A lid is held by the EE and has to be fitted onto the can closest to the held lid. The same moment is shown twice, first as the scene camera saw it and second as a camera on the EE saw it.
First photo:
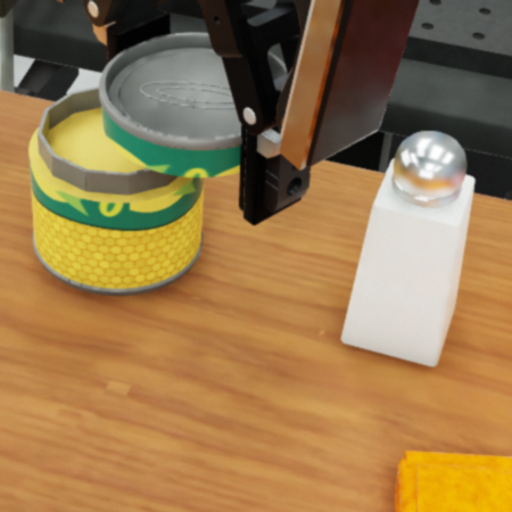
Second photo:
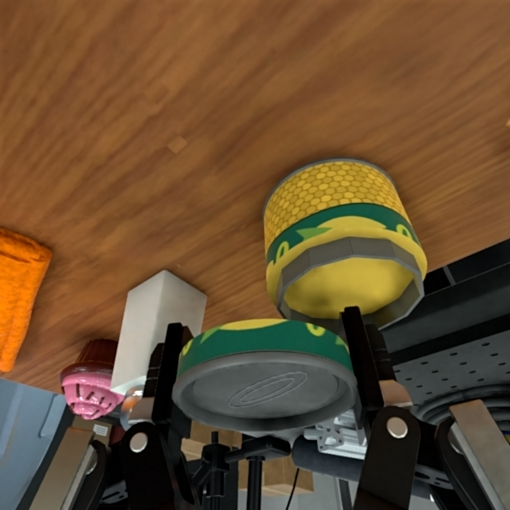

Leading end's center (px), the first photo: (197, 120)
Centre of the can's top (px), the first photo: (117, 127)
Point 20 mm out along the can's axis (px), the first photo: (117, 79)
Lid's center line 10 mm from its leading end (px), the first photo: (198, 94)
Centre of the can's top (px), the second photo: (349, 302)
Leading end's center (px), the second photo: (264, 364)
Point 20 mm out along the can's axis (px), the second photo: (360, 350)
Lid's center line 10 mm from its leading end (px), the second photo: (265, 391)
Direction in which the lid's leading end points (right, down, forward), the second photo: [-0.02, -0.73, 0.68]
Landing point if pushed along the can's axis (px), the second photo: (262, 319)
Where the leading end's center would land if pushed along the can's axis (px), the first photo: (195, 167)
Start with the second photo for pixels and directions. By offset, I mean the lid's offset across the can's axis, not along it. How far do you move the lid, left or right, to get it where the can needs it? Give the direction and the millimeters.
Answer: 34.7 mm right
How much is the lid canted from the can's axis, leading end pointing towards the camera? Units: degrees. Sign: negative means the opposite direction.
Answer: -1
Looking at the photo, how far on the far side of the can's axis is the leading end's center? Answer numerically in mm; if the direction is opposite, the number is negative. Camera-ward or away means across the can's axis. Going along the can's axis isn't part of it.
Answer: 6.1
